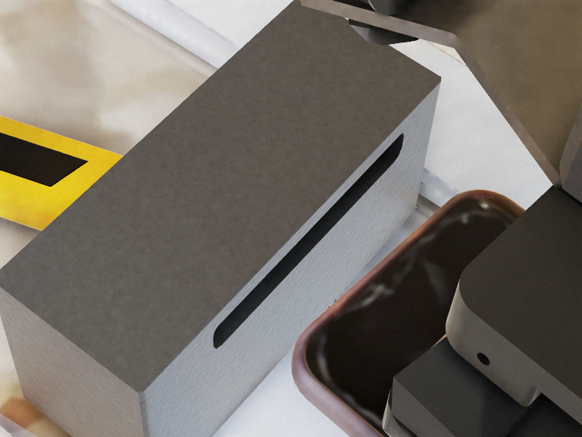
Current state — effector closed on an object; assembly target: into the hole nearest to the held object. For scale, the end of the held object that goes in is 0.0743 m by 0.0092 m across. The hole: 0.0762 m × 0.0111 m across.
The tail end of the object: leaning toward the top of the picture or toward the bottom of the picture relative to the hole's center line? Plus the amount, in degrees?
4° down
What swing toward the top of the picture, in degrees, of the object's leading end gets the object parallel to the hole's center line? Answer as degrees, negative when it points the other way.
-4
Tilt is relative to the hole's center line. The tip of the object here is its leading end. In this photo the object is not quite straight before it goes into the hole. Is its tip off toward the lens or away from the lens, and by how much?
Away from the lens, 2°
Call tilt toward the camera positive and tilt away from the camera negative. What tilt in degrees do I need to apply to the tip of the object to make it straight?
+2°
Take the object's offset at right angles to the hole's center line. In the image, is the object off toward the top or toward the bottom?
Top
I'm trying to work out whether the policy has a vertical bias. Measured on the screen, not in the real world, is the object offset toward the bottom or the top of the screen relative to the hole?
Top
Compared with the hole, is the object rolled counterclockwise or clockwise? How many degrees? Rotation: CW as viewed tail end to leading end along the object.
3° clockwise
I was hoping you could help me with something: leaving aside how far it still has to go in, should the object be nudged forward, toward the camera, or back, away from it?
back
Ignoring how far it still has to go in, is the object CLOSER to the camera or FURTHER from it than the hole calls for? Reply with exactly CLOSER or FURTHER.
CLOSER
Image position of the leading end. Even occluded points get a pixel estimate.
[377, 267]
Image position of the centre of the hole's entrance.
[312, 237]
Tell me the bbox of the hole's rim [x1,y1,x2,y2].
[213, 133, 402, 348]
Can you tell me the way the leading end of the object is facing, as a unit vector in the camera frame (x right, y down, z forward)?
[-0.73, -0.59, 0.35]
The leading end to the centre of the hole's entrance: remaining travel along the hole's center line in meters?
0.0201 m
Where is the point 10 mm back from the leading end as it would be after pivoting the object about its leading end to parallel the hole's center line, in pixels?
[412, 290]
